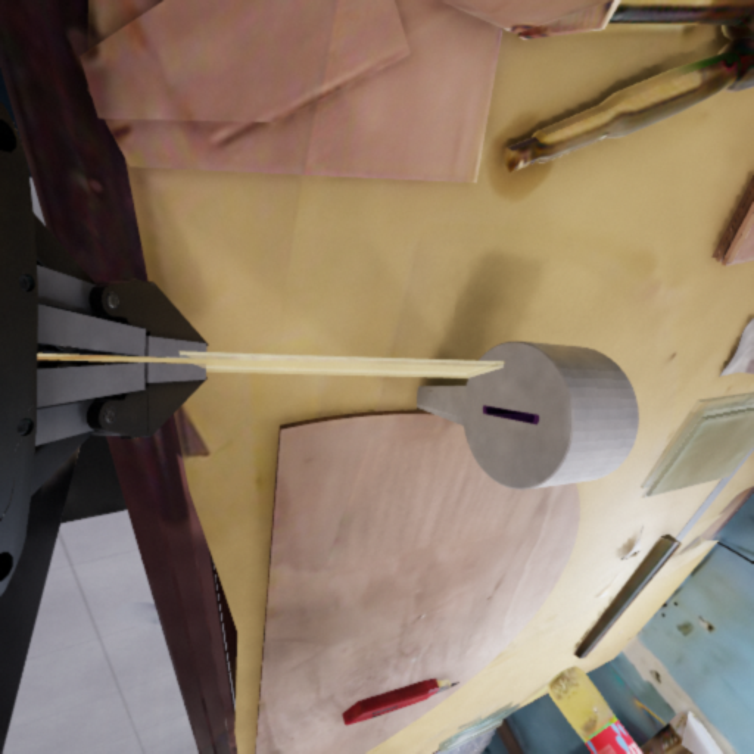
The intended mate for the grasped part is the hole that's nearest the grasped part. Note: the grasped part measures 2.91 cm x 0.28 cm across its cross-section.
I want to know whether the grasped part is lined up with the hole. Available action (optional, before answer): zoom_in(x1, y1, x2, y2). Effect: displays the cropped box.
zoom_in(250, 160, 670, 580)
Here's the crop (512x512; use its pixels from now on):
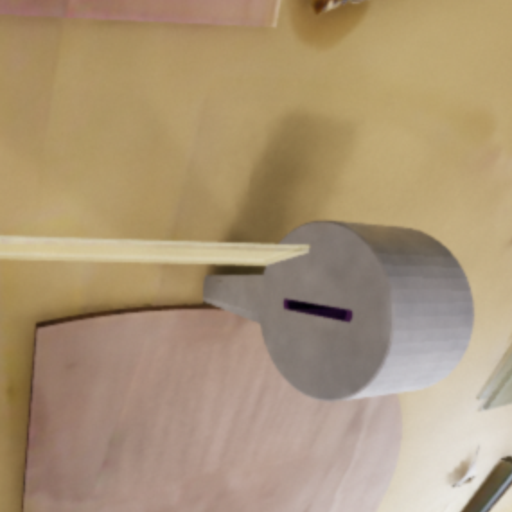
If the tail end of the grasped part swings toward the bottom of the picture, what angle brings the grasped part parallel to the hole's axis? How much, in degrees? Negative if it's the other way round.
+0.1
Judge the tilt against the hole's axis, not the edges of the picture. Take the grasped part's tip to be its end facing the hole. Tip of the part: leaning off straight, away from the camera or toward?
Toward
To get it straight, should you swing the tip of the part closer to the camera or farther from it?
farther
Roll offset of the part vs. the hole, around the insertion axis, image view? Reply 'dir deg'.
ccw 12.7
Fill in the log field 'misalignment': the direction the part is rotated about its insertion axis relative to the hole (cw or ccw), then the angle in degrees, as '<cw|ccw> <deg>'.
ccw 12.7
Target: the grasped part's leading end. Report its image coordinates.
(289, 255)
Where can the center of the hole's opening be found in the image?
(315, 309)
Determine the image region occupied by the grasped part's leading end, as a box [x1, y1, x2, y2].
[269, 244, 311, 261]
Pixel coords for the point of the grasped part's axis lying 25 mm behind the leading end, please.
(227, 253)
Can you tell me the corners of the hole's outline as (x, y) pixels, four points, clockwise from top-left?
(288, 299), (346, 310), (345, 320), (287, 309)
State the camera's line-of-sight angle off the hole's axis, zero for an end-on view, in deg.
45.0
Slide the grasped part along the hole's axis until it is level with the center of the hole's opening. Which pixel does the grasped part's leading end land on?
(315, 256)
